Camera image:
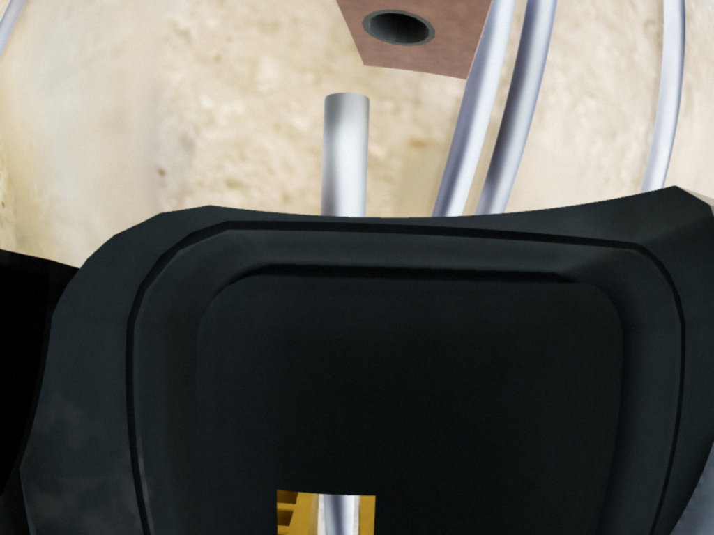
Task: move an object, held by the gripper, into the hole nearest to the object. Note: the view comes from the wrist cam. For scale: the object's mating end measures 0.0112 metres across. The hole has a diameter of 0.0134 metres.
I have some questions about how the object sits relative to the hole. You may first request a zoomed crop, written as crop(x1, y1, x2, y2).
crop(170, 0, 500, 330)
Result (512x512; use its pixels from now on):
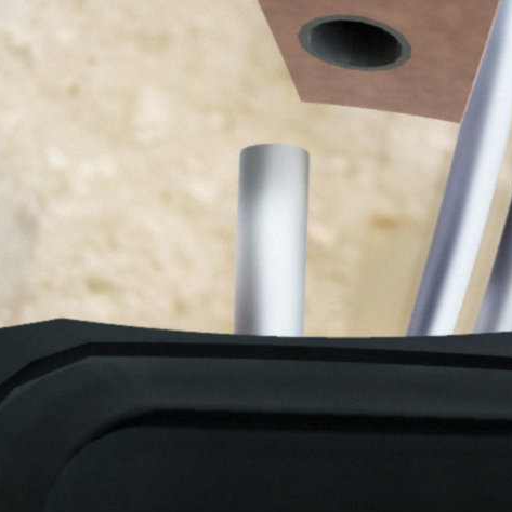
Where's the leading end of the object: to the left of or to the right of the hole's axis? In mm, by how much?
Left, 8.8 mm
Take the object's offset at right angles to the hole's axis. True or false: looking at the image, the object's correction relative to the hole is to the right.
True
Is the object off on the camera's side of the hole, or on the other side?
the other side
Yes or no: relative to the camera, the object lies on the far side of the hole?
Yes
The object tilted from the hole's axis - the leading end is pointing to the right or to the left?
Left
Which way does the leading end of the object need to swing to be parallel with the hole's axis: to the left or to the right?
Right
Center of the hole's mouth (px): (354, 45)
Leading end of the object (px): (274, 153)
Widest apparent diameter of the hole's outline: 96 px
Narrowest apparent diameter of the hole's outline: 45 px
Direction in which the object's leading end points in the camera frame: [0.03, -0.98, -0.20]
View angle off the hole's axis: 59°
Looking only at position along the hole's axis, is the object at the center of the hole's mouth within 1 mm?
No
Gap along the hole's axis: 14.8 mm
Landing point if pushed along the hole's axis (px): (289, 76)
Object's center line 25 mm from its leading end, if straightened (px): (248, 301)
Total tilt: 8°
